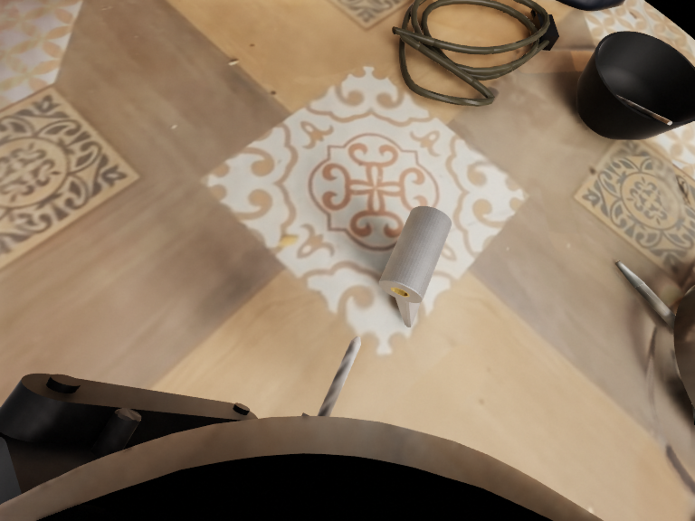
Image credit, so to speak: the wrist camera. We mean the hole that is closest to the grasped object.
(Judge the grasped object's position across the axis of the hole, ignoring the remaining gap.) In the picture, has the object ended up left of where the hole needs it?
Yes
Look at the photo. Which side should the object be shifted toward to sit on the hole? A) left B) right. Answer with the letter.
B
